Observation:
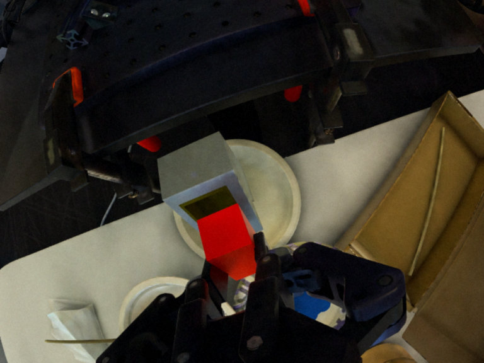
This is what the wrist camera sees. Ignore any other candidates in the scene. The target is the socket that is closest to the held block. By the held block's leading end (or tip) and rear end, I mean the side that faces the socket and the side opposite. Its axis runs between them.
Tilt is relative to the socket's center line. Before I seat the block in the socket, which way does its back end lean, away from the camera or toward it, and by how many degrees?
Toward the camera, by 3 degrees.
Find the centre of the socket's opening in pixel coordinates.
(218, 216)
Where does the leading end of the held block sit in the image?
(231, 229)
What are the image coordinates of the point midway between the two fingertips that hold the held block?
(239, 251)
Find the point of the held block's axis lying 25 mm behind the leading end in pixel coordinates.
(241, 259)
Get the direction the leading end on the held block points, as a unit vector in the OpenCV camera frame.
[-0.30, -0.74, 0.61]
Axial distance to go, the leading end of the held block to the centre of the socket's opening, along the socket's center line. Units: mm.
14.9 mm
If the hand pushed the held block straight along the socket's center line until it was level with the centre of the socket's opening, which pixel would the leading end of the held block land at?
(225, 212)
